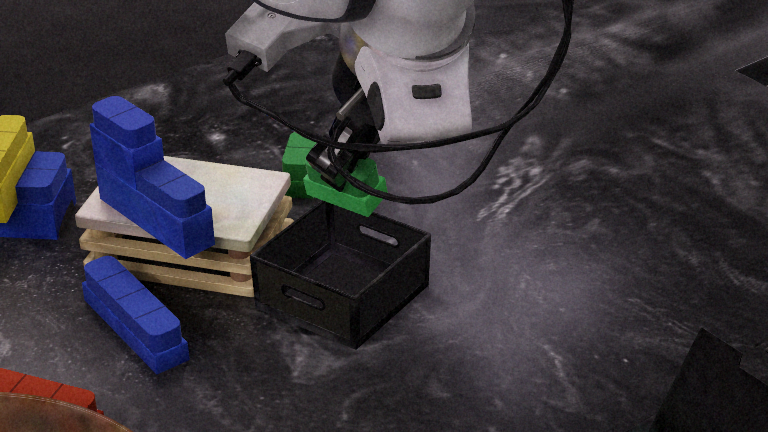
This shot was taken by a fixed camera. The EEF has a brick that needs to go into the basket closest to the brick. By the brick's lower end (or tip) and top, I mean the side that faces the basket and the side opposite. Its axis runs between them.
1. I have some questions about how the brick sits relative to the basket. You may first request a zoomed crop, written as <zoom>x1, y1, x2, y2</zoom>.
<zoom>250, 50, 560, 360</zoom>
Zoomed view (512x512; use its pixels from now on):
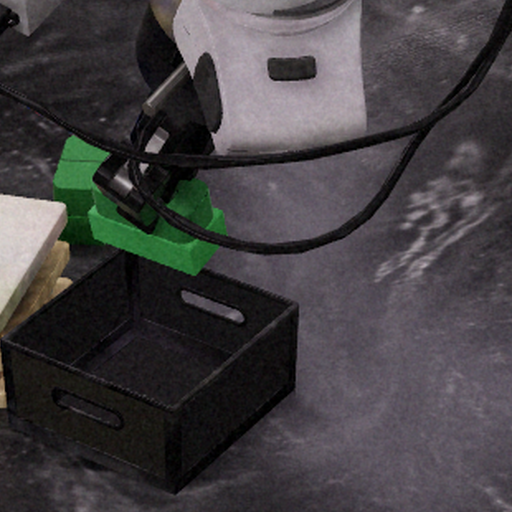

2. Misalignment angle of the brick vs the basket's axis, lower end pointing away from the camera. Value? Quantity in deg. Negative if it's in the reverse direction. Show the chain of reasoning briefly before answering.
If it were straight, the brick would be seen about 57° from end-on
It's seen about 45° from end-on
Its top leans 57 - 45 = 12° nearer to the camera, so its lower end points further from the camera
So: 12

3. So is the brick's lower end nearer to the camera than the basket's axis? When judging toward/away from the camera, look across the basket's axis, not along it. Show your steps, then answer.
Lower end at (160, 237), basket at (151, 321)
Gap along the axis ≈ 36.9 mm
Pushed straight in, it lands at (162, 297)
Its miss has a component of 23.0 px further from the camera
Scale that way ≈ 1.12 px/mm
Offset = 23.0 / 1.12 = 20.5 mm
So: no

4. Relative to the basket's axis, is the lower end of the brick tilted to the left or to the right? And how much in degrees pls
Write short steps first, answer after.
Lower end at (160, 237)
10 mm back along its center line: (157, 223)
If it were straight, that would be at (159, 220)
The difference has a component of 2.6 px to the left
At about 1.99 px/mm, that's 2.6 / 1.99 = 1.3 mm
Its top leans asin(1.3 / 10) = 7° that way, so its lower end points to the right
So: right, 7°

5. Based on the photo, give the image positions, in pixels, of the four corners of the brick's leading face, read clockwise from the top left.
(126, 199), (228, 236), (195, 276), (93, 238)

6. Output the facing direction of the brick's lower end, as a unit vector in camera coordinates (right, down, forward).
[0.14, 0.69, 0.71]

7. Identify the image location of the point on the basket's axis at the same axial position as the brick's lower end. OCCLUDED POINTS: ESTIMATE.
(148, 260)
